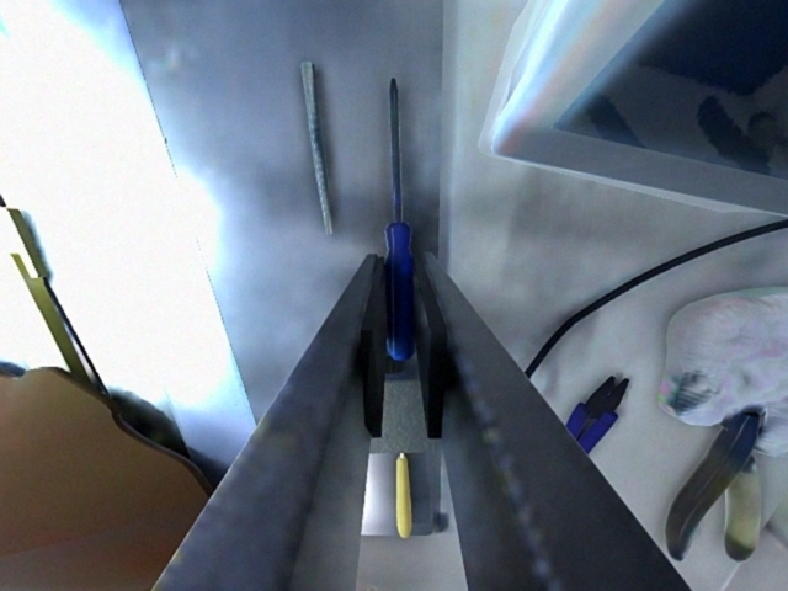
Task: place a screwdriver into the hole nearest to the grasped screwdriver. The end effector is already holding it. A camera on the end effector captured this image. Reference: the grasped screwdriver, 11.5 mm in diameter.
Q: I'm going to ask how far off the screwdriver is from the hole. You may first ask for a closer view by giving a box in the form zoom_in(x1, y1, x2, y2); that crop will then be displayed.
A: zoom_in(310, 240, 480, 410)
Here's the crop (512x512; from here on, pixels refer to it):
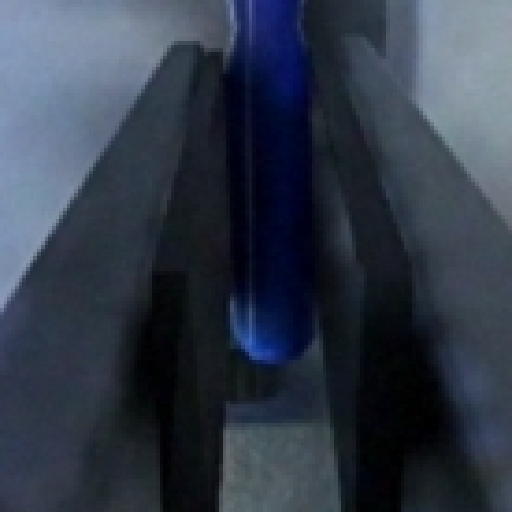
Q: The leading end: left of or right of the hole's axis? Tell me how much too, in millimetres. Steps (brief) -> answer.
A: Leading end at (277, 349), hole at (245, 373)
Gap along the axis ≈ 3.5 mm
Pushed straight in, it lands at (278, 372)
Its miss has a component of 33.3 px right
Scale that way ≈ 7.62 px/mm
Offset = 33.3 / 7.62 = 4.4 mm
Answer: right, 4.4 mm
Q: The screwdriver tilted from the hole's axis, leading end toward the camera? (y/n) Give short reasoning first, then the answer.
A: If it were straight, the screwdriver would be seen about 57° from end-on
It's seen about 67° from end-on
Its rear end leans 67 - 57 = 10° away from the camera, so its leading end points toward the camera
Answer: yes
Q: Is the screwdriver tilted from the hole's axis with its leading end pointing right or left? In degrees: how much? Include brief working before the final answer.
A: Leading end at (277, 349)
30 mm back along its center line: (270, 119)
If it were straight, that would be at (270, 127)
The difference has a component of 1.3 px right
At about 8.37 px/mm, that's 1.3 / 8.37 = 0.2 mm
Its rear end leans asin(0.2 / 30) = 0° that way
Answer: 0°
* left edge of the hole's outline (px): (197, 375)
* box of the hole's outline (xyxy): [197, 346, 293, 403]
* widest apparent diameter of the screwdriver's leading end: 75 px
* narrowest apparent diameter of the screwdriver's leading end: 30 px
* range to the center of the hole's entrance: 10.0 cm
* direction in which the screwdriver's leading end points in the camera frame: [0.04, 0.99, 0.16]
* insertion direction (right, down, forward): [0.04, 0.94, 0.33]
